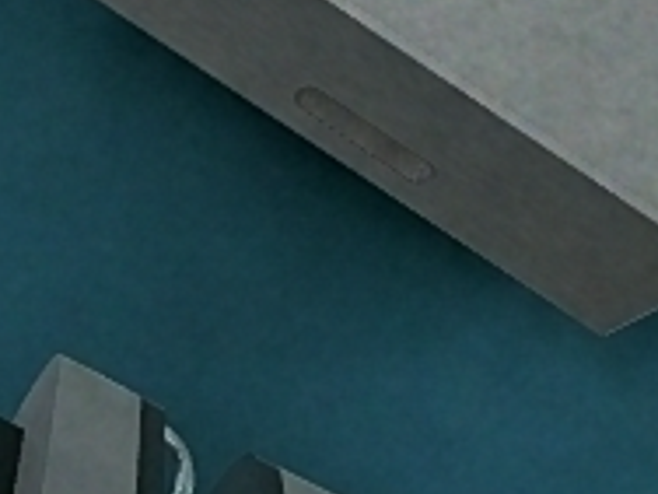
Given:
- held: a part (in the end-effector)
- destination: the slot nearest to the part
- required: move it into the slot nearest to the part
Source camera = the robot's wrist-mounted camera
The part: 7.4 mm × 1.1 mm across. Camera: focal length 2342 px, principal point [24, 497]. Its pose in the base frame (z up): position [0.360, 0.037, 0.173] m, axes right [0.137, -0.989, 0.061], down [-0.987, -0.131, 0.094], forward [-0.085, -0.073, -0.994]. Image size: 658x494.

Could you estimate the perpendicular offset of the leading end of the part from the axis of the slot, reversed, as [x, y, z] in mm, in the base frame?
[-0.9, -1.8, -0.2]

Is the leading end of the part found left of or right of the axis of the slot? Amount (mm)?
1.9 mm left

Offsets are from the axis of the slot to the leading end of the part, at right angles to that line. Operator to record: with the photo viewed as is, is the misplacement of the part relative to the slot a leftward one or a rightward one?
Leftward

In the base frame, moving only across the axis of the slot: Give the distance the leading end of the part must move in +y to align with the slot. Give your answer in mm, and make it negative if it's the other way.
-1.8

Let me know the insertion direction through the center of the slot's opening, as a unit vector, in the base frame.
[0.87, -0.41, -0.29]

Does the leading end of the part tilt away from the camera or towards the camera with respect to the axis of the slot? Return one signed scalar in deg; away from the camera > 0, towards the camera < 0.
10

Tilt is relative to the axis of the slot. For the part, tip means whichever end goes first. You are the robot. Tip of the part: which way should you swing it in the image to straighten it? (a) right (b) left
a

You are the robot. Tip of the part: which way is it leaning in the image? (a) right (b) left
b

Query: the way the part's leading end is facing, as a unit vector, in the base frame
[0.83, -0.31, -0.47]
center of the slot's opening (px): [365, 135]
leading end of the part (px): [160, 422]
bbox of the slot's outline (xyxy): [301, 90, 429, 180]
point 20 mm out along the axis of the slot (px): [219, 381]
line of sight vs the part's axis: 62°
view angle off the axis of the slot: 64°
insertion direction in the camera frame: [0.50, -0.83, 0.25]
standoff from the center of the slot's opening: 24.6 mm
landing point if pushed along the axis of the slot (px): [341, 118]
